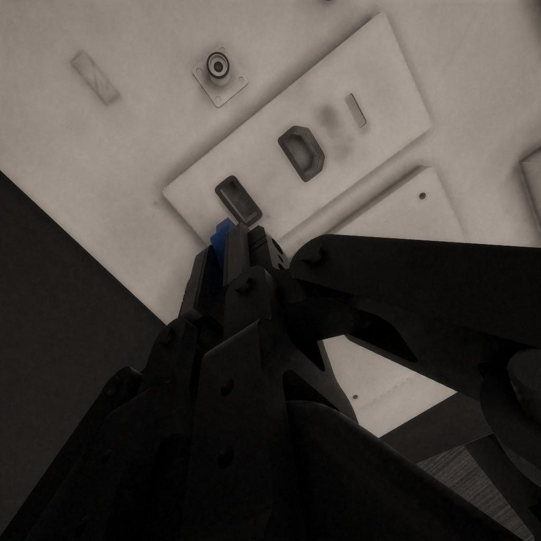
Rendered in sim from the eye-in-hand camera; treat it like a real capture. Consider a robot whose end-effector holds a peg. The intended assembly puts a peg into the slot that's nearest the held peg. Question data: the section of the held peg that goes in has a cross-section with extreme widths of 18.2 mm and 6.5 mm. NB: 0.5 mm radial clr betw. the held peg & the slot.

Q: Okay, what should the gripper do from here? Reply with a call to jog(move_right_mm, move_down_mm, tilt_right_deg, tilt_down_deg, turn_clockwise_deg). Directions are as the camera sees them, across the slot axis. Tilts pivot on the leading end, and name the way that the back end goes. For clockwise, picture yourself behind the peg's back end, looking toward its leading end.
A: jog(1.9, -12.1, -2, -15, 1)
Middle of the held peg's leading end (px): (235, 235)
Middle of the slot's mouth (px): (239, 202)
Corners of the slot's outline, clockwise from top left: (219, 190), (232, 180), (258, 214), (245, 224)
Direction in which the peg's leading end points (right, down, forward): [-0.14, -0.59, 0.79]
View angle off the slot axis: 8 degrees
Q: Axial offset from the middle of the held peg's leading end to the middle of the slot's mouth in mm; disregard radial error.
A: Can't tell exactly from nearly end-on: about 3 to 18 mm. A look from the side would settle it.
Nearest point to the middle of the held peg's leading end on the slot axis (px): (239, 207)
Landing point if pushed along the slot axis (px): (236, 228)
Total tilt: 15 degrees
